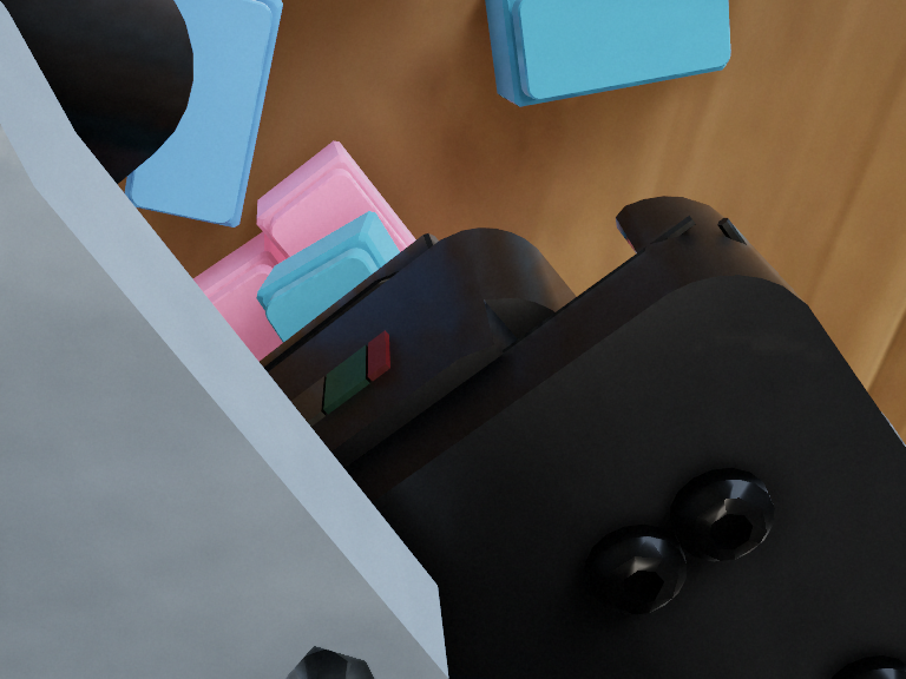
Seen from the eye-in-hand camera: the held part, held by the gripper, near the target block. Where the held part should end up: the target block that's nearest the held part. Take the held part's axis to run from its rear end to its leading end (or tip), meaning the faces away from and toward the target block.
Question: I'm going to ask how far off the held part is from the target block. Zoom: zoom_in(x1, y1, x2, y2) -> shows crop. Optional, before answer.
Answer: zoom_in(220, 120, 620, 520)
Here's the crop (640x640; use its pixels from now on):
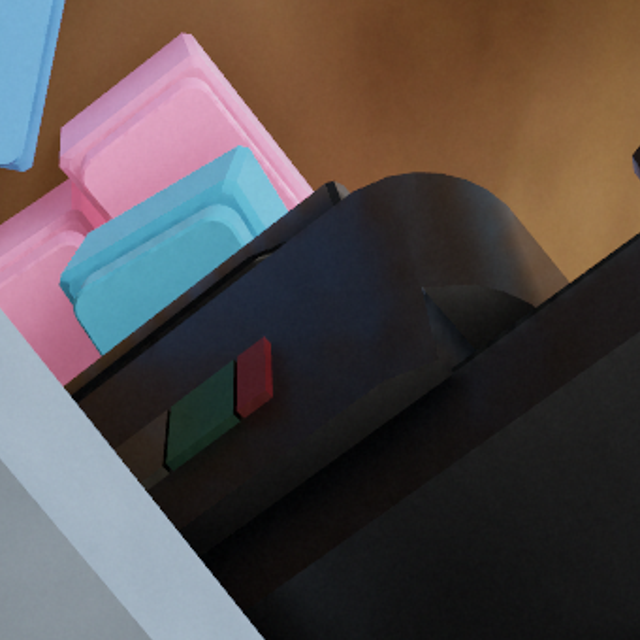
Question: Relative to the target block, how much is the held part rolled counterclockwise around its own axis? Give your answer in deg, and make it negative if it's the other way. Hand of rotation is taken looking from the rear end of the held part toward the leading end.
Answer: -6
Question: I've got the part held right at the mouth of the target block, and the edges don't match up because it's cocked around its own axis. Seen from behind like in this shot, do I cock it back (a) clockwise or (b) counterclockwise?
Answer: b
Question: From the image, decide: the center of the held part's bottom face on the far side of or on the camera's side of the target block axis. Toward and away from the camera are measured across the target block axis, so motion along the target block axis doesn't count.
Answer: far side
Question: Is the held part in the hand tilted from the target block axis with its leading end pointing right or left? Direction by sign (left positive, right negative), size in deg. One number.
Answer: -10
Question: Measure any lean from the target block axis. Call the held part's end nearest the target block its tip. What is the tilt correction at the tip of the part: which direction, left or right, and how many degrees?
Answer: Left, 10°
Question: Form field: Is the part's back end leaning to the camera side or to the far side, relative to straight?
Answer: The back end leans 4° to the camera side.
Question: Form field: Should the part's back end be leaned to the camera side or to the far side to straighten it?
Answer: The back end should be leaned 4° to the far side.
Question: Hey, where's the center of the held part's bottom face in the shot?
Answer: x=264, y=347
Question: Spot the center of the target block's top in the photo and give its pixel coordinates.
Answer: x=239, y=254
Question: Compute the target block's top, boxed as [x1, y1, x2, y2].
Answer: [69, 74, 398, 419]
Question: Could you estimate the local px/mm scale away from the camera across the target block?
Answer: 8.5
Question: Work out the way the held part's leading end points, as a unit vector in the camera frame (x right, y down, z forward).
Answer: [0.01, -0.33, 0.94]
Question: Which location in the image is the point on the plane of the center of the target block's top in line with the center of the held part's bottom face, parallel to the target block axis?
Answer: x=251, y=308
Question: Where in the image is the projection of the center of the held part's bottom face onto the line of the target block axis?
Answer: x=251, y=290
